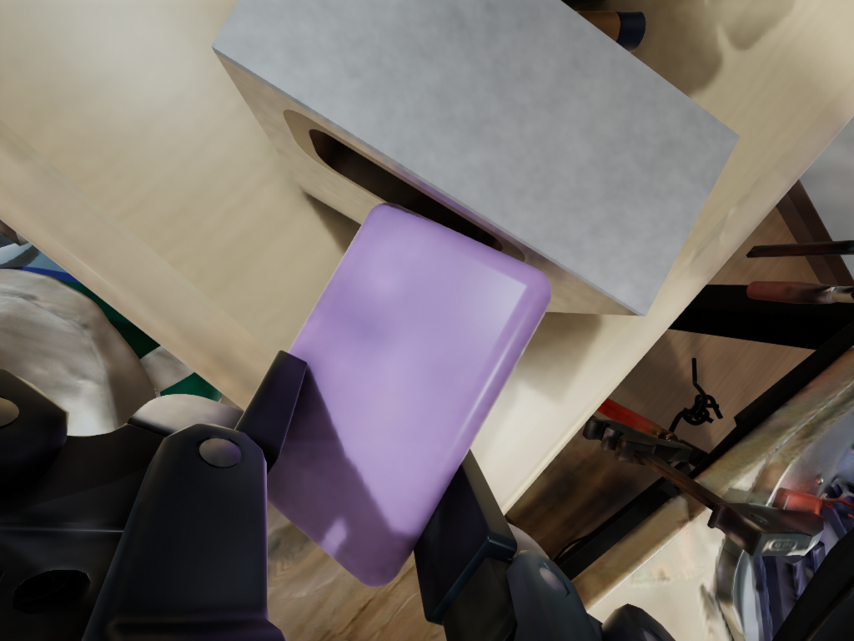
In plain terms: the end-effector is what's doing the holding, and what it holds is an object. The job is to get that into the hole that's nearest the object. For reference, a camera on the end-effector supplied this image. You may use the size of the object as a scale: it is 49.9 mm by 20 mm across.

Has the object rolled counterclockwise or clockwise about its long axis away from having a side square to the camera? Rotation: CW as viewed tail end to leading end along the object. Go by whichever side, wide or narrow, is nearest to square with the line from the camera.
Counterclockwise
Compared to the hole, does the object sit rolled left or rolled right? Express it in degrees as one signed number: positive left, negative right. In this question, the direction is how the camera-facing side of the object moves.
26
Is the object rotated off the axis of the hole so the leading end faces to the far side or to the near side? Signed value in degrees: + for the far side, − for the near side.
0
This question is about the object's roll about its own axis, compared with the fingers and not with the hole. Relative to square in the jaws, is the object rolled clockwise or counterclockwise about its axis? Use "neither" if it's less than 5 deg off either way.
Counterclockwise
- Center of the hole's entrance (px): [407, 200]
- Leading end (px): [466, 242]
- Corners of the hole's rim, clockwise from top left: [303, 119], [511, 246], [482, 258], [319, 161]
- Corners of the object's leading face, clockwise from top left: [382, 193], [554, 271], [548, 290], [401, 221]
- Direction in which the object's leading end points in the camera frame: [0.50, -0.87, 0.03]
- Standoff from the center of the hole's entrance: 2 mm
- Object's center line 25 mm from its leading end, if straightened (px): [418, 329]
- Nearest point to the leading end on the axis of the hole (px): [403, 208]
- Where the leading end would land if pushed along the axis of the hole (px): [470, 235]
